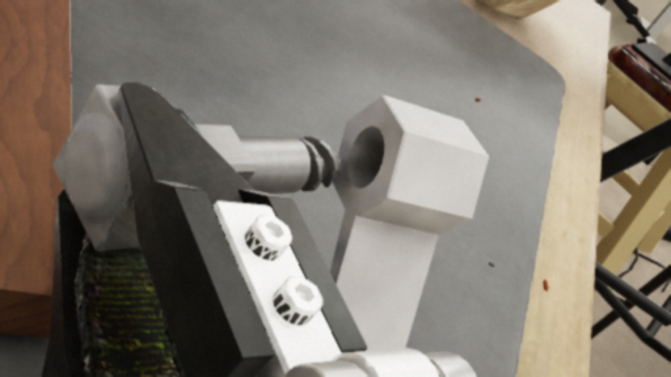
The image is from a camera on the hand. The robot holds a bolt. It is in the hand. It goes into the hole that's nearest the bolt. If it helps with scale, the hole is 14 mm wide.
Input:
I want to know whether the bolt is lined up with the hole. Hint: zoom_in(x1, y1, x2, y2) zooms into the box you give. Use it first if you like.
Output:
zoom_in(170, 10, 420, 260)
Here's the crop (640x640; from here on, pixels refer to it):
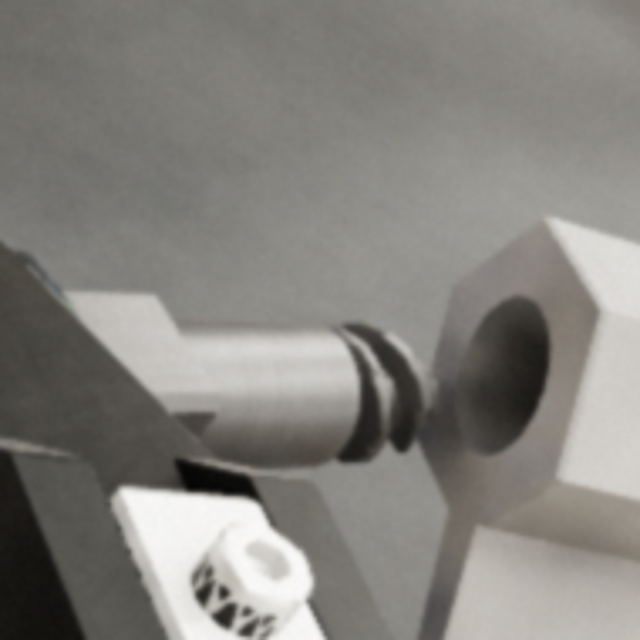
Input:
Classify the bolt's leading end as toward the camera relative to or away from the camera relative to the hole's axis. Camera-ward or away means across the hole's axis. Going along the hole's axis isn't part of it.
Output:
away
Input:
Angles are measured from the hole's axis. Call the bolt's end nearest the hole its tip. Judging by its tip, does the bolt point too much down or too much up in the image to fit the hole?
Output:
up
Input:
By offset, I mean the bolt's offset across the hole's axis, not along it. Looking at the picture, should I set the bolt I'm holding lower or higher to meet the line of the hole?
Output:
higher
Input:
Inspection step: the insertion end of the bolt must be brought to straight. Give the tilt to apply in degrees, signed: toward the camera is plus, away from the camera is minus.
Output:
21°
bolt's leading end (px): [429, 392]
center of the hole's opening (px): [501, 375]
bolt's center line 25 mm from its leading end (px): [221, 396]
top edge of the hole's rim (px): [523, 295]
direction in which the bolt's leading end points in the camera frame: [0.65, -0.04, 0.76]
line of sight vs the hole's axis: 58°
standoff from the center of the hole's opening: 2.2 mm
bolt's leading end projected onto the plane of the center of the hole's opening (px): [450, 397]
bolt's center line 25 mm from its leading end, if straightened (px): [170, 324]
